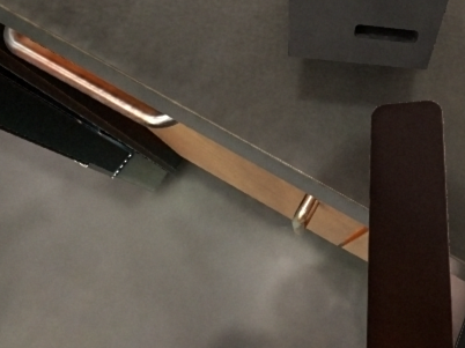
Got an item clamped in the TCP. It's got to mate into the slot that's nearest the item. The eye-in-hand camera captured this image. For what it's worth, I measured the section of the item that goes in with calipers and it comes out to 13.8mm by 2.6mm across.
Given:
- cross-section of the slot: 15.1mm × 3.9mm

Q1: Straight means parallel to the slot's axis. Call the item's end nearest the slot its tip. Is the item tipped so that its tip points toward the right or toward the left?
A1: Its tip points toward the right.
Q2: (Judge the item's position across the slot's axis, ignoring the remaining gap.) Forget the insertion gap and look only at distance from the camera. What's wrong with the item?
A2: Too close to the camera.
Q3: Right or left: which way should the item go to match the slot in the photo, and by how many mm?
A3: Left, 3 mm
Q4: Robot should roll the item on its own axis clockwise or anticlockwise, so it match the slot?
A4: clockwise
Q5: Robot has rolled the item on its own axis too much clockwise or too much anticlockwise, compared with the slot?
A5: anticlockwise
